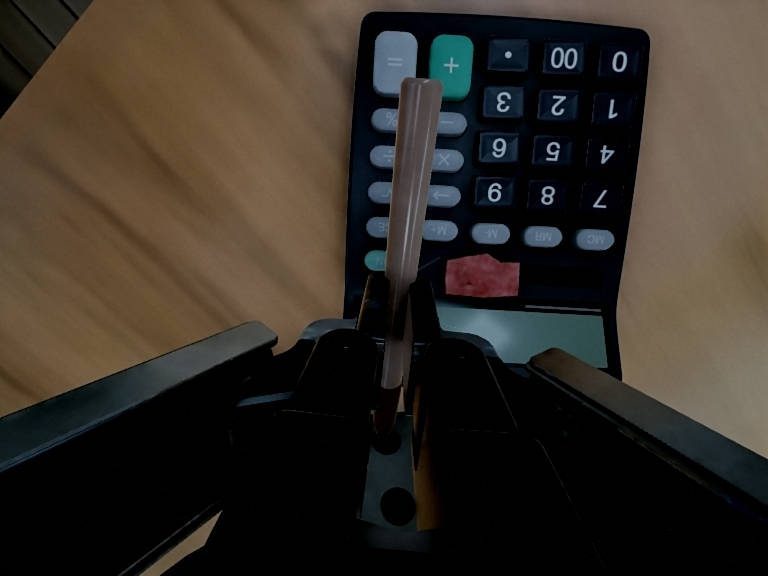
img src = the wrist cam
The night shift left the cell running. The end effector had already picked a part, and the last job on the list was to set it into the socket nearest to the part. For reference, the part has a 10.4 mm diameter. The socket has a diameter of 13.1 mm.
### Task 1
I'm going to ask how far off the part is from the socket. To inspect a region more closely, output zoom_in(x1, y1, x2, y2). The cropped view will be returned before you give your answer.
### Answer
zoom_in(340, 380, 450, 490)
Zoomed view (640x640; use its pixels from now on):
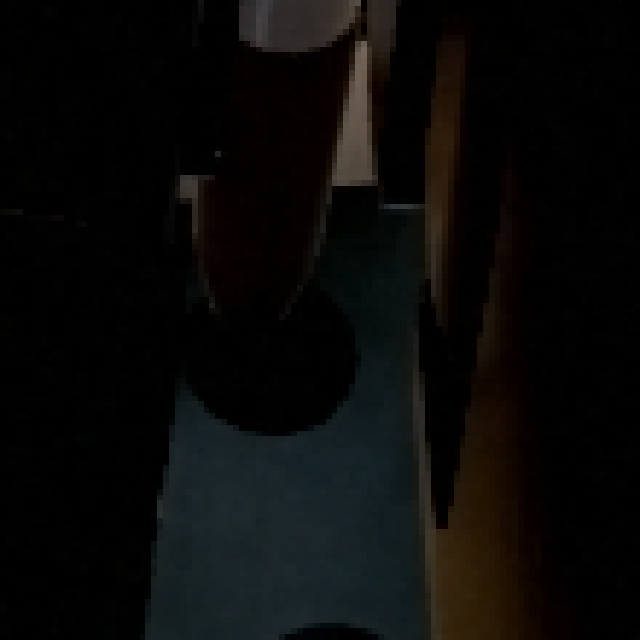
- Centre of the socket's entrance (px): [269, 350]
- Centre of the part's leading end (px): [246, 328]
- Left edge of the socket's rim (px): [180, 337]
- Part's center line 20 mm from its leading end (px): [267, 144]
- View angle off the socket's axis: 34°
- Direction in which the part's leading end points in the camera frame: [-0.07, 0.85, 0.52]
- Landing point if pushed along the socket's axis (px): [244, 346]
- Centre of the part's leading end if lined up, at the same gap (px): [271, 332]

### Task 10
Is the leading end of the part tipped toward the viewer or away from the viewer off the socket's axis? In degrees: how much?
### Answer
0°
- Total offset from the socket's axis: 1.8 mm
